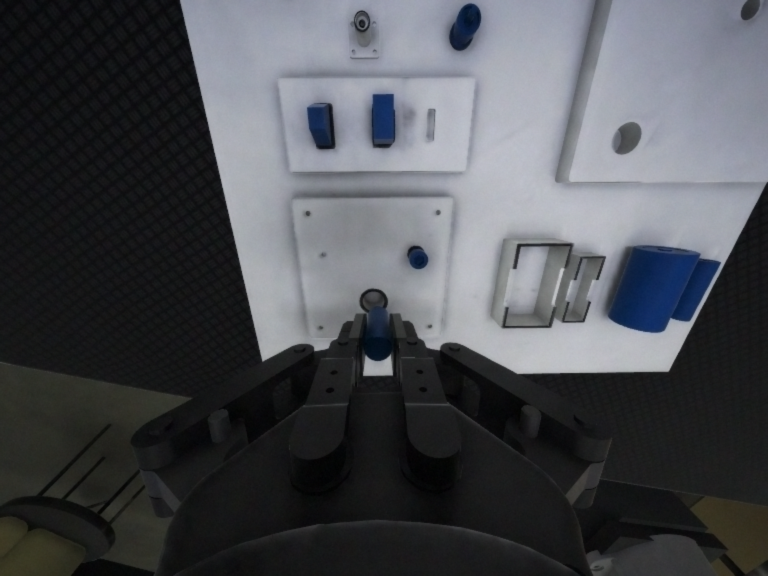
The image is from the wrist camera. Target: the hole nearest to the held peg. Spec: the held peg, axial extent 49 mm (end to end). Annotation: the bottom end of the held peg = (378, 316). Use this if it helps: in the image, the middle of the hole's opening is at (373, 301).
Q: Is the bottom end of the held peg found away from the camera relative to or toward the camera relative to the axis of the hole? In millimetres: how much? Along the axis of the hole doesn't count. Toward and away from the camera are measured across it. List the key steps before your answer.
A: Leading end at (378, 316), hole at (373, 301)
Gap along the axis ≈ 13.8 mm
Pushed straight in, it lands at (378, 307)
Its miss has a component of 6.0 px away from the camera
Scale that way ≈ 1.14 px/mm
Offset = 6.0 / 1.14 = 5.3 mm
=> away, 5.3 mm

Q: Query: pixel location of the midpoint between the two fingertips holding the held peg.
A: (378, 332)

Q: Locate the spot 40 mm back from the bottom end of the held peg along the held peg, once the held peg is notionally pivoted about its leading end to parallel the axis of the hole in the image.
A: (377, 347)

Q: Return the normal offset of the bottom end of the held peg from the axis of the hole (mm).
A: 6.7 mm

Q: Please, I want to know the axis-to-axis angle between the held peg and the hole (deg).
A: 6°
